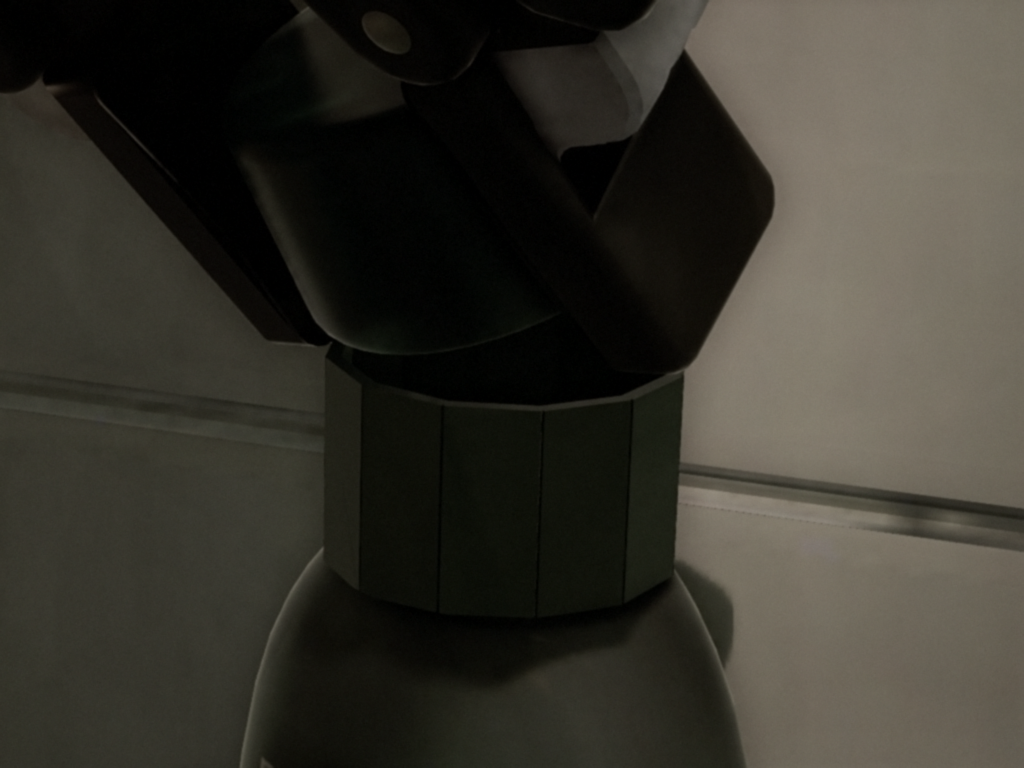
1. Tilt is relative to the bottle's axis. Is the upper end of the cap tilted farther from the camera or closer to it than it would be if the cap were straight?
closer

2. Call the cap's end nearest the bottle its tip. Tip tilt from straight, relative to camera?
14° away from the camera.

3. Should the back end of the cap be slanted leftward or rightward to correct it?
It should be slanted rightward.
